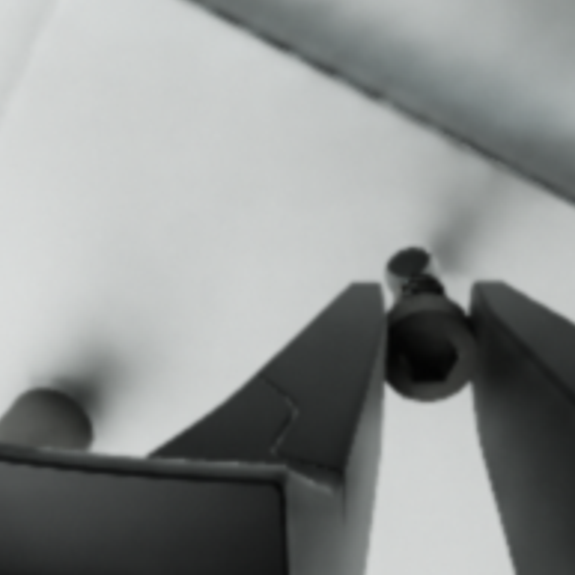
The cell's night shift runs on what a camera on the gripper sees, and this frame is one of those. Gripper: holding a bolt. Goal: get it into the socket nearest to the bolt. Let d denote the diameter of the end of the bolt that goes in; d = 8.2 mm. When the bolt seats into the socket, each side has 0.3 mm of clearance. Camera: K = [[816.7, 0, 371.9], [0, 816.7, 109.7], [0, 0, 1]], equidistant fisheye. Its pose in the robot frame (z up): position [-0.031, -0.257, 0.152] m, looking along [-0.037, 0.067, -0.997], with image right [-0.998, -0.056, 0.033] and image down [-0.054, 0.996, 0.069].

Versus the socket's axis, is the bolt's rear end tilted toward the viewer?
yes

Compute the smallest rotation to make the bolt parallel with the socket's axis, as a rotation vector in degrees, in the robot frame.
[-1, -3, 0]

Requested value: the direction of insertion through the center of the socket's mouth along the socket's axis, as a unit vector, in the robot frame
[0.00, 0.00, -1.00]

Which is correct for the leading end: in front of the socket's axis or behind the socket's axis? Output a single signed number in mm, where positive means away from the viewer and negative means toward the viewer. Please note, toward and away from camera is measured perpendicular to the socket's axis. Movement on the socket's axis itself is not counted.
2

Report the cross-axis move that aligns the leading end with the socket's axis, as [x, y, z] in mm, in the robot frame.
[0.7, -1.7, 0.0]

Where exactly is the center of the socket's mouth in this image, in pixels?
(412, 274)

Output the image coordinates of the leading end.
(419, 297)

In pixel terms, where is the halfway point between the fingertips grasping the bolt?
(415, 319)

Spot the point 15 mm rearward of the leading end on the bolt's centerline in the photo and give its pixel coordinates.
(424, 325)

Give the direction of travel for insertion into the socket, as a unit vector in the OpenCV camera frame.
[-0.03, -0.07, 1.00]

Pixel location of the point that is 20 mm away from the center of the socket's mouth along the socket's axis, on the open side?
(423, 310)

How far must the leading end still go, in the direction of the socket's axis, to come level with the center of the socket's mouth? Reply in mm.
7 mm

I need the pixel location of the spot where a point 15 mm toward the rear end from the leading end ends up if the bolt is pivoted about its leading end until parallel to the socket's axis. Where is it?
(429, 327)

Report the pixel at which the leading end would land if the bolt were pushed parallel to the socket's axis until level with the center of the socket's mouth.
(416, 284)

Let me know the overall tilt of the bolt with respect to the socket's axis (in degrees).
3
